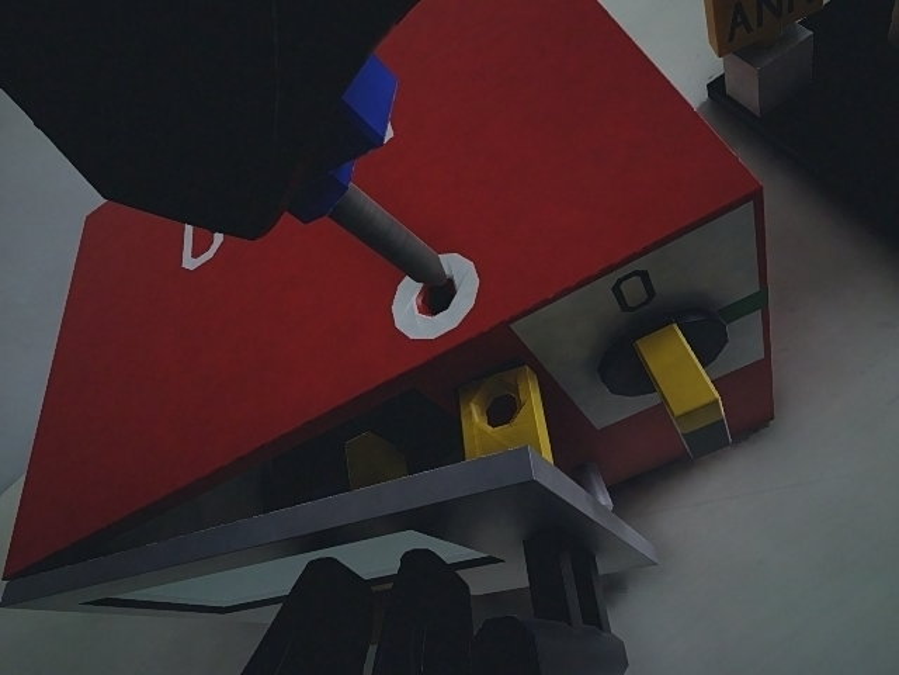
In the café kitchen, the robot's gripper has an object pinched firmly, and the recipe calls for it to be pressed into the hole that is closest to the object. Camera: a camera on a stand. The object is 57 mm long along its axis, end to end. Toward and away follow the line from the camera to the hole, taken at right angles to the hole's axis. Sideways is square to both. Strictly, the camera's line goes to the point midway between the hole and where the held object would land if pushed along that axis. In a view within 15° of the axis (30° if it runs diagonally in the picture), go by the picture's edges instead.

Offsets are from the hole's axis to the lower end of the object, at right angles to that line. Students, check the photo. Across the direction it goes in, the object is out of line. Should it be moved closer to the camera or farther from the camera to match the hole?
Farther
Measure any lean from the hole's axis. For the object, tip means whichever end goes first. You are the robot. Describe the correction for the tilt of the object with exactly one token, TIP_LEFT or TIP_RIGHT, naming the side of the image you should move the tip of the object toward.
TIP_LEFT
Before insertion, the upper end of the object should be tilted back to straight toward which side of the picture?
Right
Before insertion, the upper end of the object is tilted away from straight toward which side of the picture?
Left
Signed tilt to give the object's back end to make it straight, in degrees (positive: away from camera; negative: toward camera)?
-6°
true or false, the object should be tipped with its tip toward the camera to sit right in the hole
false
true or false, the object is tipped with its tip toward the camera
true
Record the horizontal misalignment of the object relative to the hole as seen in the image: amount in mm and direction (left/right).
3.1 mm right
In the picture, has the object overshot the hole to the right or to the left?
It has overshot to the right.
